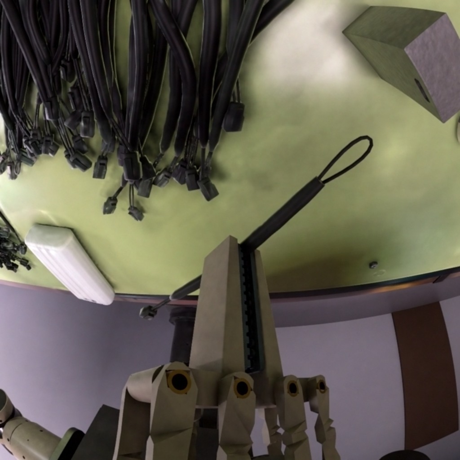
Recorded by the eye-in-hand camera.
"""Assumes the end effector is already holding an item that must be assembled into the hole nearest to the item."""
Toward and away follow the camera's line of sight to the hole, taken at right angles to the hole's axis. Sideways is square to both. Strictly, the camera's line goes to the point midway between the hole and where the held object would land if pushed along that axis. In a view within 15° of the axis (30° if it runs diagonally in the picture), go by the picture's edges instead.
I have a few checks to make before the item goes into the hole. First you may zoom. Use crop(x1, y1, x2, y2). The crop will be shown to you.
crop(240, 10, 460, 230)
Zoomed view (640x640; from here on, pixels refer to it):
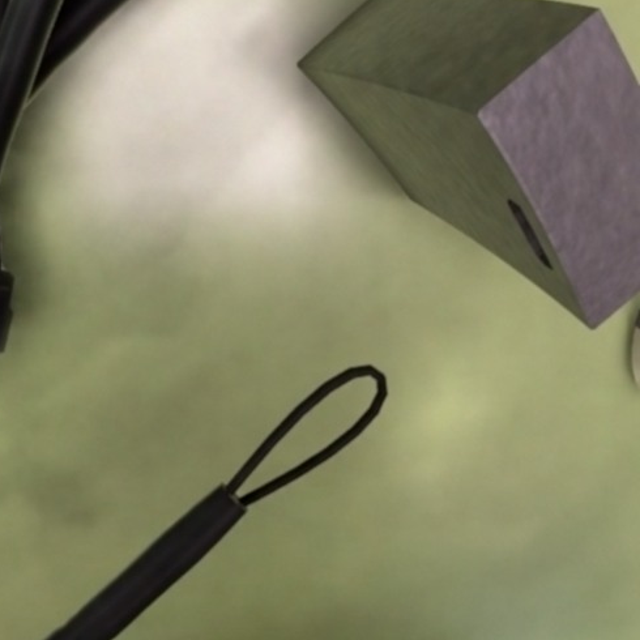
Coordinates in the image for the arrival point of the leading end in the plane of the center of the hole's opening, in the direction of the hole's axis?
(544, 239)
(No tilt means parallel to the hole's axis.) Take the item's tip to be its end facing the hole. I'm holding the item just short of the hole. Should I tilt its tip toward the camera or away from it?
Toward the camera.
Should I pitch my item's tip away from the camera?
No.
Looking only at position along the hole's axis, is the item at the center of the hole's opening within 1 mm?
No
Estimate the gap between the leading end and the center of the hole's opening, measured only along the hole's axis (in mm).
28.4 mm
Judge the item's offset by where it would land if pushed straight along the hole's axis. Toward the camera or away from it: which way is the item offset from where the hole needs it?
Toward
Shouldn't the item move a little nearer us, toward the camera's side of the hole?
No
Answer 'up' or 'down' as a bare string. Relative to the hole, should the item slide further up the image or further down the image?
up
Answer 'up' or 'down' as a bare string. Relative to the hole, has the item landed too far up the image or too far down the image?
down
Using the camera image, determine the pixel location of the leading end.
(384, 373)
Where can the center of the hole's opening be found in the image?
(529, 233)
